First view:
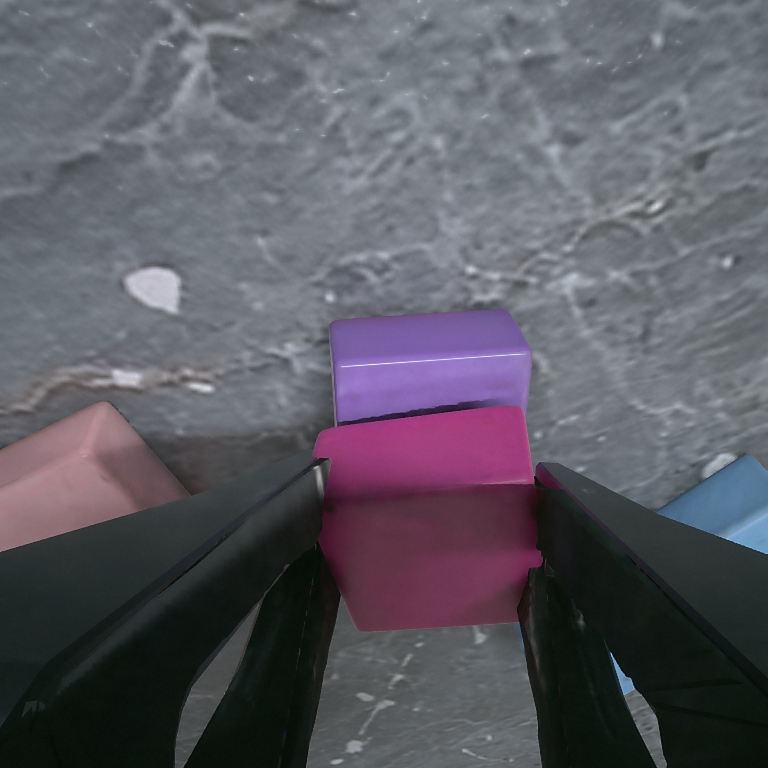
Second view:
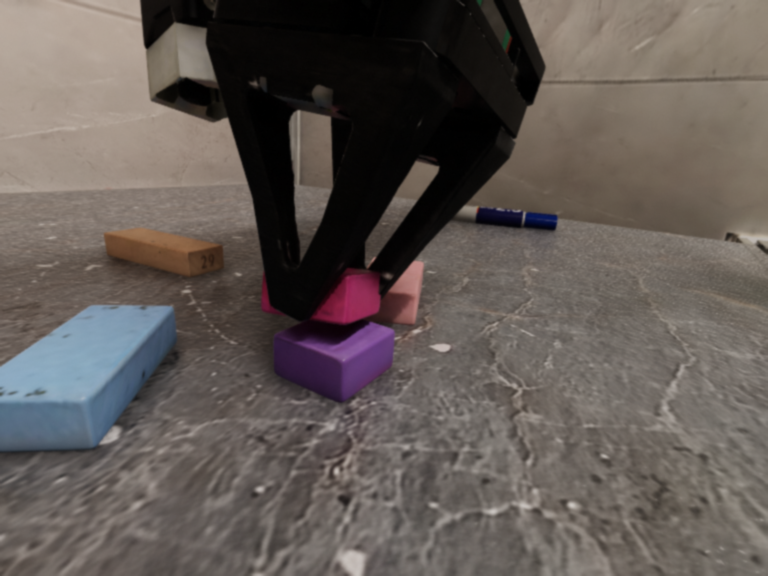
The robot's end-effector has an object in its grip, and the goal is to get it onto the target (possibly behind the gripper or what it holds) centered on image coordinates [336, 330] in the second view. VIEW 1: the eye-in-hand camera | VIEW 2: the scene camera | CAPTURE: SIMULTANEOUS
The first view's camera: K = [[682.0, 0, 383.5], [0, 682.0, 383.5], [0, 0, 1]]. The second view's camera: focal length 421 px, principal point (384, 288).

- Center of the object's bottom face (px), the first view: (435, 487)
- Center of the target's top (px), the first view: (433, 437)
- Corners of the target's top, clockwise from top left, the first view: (332, 363), (536, 348), (519, 500), (342, 516)
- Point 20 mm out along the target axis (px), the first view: (460, 525)
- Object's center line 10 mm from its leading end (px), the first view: (434, 537)
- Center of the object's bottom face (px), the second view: (323, 312)
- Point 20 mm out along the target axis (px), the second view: (338, 274)
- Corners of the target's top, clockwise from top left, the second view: (271, 333), (330, 308), (396, 328), (343, 361)
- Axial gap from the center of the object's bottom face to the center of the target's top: 0.0048 m
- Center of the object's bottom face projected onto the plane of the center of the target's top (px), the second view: (323, 325)
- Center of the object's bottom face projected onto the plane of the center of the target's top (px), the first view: (430, 468)
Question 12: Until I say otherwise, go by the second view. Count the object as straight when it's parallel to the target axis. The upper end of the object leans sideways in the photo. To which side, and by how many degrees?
Right, 3°
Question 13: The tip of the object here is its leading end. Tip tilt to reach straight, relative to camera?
12° away from the camera.
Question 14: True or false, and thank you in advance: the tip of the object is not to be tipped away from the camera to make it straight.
False
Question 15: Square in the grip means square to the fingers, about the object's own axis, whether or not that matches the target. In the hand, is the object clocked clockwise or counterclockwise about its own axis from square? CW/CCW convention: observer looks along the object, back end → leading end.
Counterclockwise
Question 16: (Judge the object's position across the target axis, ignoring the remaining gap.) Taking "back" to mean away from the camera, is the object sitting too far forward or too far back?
too far back
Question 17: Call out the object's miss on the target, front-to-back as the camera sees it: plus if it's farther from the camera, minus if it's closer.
+4.1 mm
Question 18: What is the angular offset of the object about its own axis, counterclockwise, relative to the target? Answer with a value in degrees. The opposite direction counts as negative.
+12
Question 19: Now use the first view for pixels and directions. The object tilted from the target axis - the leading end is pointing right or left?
Right
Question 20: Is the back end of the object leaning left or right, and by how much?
Left, 12°
